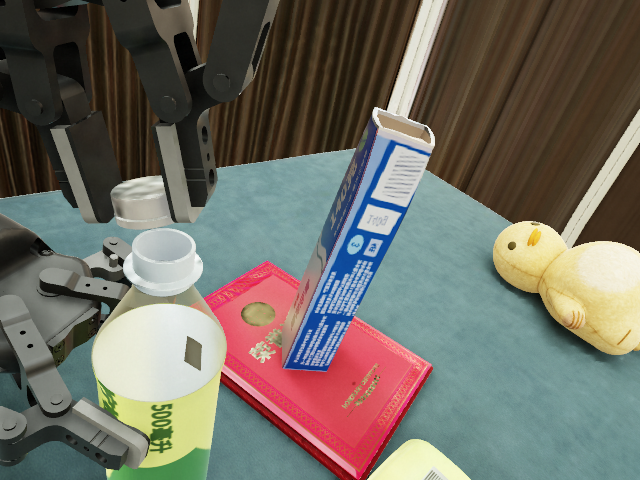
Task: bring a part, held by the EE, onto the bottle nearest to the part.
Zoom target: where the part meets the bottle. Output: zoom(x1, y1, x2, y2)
zoom(90, 180, 240, 330)
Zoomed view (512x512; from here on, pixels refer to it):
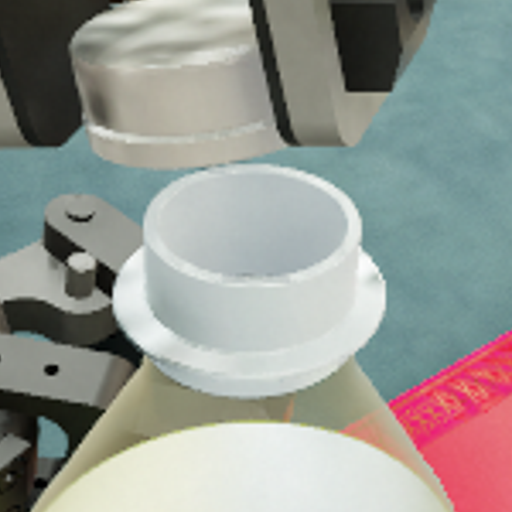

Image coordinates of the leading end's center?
[218, 120]

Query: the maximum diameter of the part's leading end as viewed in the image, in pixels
255 px

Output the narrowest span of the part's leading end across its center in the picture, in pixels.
84 px

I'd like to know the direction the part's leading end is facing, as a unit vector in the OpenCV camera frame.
[0.04, 0.90, 0.44]

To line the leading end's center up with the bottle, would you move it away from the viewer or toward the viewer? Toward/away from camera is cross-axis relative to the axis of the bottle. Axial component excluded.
Toward

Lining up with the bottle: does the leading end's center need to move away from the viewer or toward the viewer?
Toward

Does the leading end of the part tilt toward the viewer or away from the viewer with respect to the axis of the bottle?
Toward

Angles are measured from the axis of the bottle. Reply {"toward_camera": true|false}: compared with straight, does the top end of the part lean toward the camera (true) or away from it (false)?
{"toward_camera": false}

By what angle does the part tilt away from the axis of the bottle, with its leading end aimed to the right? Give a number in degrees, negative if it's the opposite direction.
12

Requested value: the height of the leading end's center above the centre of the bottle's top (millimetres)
12.6 mm

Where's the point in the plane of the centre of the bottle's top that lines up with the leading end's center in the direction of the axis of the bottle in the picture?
[217, 207]

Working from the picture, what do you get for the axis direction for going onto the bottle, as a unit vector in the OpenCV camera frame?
[-0.22, 0.81, 0.55]

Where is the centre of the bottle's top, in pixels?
[254, 220]

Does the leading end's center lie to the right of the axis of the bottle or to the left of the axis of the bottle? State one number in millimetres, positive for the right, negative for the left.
-4.3
